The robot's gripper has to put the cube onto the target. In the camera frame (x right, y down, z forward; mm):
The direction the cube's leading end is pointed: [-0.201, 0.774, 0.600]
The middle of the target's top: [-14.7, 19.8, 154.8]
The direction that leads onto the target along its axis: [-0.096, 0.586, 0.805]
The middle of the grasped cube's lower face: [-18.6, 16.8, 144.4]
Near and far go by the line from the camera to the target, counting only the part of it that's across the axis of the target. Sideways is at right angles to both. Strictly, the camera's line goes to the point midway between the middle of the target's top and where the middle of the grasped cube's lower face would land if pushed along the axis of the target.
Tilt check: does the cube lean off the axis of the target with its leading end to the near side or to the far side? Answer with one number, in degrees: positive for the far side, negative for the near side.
-16
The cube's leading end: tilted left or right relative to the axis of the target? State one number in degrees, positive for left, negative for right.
7
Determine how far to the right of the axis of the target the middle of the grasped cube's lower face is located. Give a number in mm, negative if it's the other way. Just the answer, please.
-5.0
